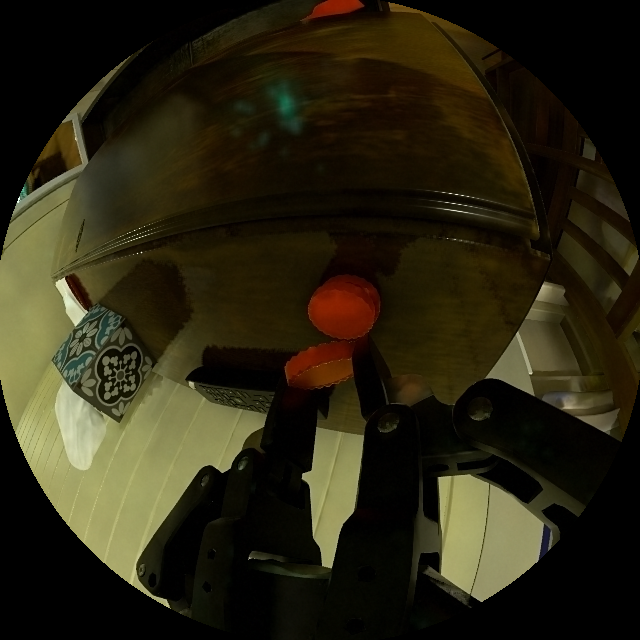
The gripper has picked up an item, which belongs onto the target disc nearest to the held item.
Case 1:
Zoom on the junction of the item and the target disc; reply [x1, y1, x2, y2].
[270, 260, 420, 410]
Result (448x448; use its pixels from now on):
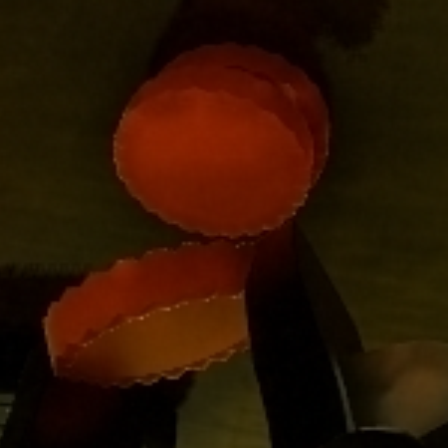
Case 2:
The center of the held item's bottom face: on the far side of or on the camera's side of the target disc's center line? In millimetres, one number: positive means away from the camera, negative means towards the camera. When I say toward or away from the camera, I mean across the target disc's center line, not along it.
0.7
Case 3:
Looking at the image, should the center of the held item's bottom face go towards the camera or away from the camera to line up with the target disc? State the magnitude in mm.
0.7 mm towards
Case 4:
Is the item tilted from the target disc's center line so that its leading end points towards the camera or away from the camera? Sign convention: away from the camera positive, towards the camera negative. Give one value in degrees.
-8
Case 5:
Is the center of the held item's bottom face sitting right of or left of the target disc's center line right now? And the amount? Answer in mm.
1.6 mm left
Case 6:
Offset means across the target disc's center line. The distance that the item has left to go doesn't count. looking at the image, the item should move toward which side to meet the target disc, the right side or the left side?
the right side
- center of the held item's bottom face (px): [160, 299]
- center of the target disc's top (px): [209, 171]
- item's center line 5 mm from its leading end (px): [170, 333]
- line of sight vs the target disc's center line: 45°
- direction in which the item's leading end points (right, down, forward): [-0.26, -0.81, 0.52]
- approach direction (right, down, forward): [0.25, -0.69, 0.68]
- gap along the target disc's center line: 25.0 mm
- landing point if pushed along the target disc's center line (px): [198, 172]
